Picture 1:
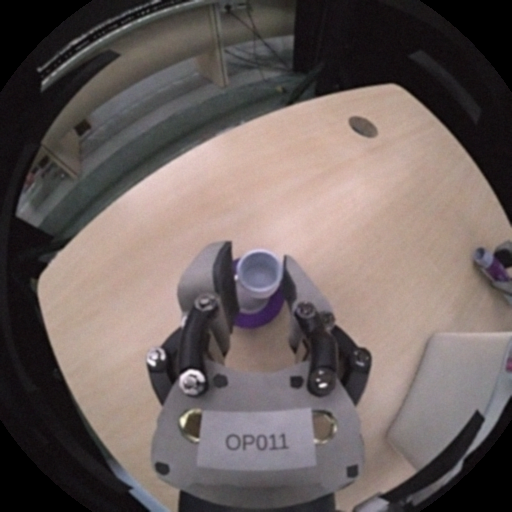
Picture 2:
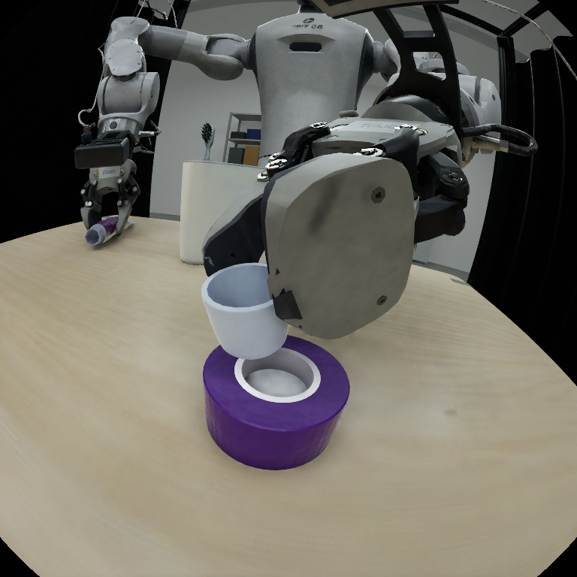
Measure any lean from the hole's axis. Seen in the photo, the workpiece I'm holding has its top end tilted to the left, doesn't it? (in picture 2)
Yes
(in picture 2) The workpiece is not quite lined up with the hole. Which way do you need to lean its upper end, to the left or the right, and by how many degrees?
To the right, 10°
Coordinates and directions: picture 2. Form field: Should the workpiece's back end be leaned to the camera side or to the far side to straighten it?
The back end should be leaned 11° to the far side.
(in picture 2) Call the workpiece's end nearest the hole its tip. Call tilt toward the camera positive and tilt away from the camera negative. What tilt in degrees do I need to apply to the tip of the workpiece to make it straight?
+11°
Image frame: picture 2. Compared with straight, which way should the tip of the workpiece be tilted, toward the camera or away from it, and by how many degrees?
Toward the camera, 11°
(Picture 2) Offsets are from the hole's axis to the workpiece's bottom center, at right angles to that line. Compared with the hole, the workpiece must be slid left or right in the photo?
Right
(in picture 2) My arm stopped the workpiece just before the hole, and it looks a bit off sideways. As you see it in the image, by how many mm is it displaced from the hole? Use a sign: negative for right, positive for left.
+11 mm
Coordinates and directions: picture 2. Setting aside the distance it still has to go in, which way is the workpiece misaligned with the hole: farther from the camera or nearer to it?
Farther
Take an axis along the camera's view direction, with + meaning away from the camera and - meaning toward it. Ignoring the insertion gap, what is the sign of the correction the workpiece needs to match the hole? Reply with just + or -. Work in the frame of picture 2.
-
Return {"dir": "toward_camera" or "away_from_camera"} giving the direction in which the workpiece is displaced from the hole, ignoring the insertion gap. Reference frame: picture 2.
{"dir": "away_from_camera"}
